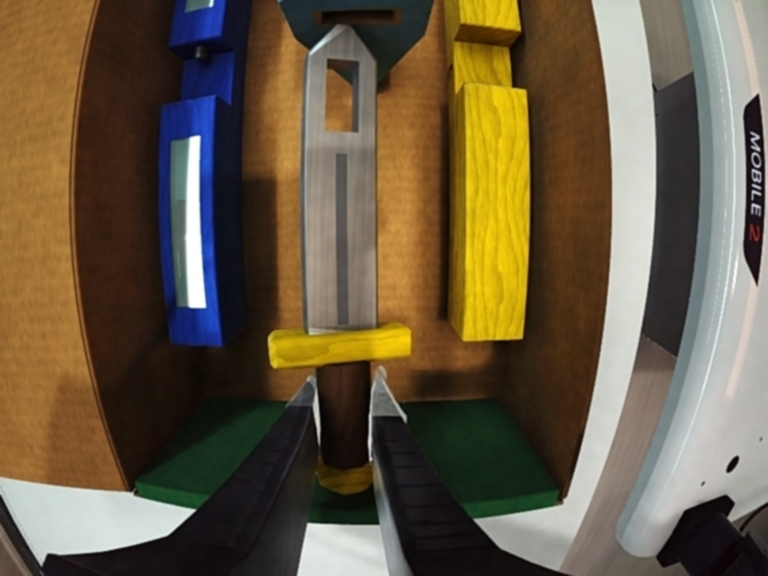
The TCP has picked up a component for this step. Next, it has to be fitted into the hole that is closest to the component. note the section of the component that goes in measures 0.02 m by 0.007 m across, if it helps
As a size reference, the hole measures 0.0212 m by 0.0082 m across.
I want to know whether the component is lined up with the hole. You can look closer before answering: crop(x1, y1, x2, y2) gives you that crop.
crop(250, 0, 610, 360)
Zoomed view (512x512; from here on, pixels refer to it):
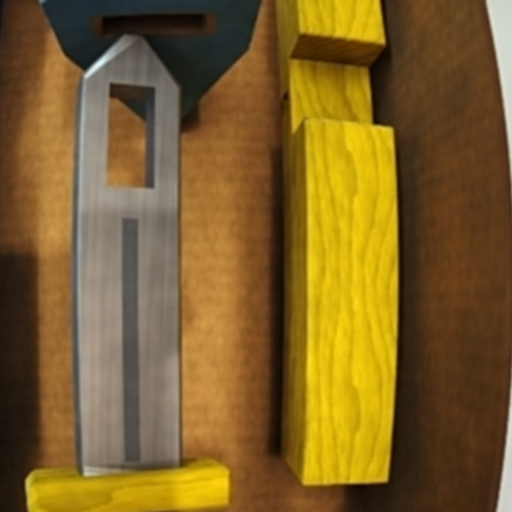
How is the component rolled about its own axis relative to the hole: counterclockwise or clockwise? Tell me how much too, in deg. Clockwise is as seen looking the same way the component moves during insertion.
clockwise, 18.0°
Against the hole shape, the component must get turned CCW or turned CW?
CCW
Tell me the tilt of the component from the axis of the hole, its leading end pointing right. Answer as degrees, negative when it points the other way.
+0.7
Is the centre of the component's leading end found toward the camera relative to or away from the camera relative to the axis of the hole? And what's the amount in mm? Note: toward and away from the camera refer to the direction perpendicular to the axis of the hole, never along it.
away, 5 mm
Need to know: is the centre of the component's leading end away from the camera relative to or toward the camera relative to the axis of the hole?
away
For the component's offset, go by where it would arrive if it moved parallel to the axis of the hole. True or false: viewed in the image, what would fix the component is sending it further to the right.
True
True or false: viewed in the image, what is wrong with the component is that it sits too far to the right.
False
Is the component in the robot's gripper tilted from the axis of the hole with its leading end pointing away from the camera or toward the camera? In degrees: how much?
away, 1.9°
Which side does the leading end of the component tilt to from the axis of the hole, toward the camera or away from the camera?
away
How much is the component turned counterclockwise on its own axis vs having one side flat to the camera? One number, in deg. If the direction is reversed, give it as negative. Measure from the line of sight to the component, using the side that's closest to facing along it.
-12.1
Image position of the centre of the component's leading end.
(130, 41)
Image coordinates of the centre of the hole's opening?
(153, 24)
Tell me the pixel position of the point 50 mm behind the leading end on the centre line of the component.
(126, 274)
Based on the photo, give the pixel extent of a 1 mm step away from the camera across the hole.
2.4
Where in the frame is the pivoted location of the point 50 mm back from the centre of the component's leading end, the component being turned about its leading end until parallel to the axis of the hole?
(129, 274)
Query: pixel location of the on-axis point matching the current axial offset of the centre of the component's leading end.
(153, 28)
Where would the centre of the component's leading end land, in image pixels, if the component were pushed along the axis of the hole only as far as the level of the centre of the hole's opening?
(130, 37)
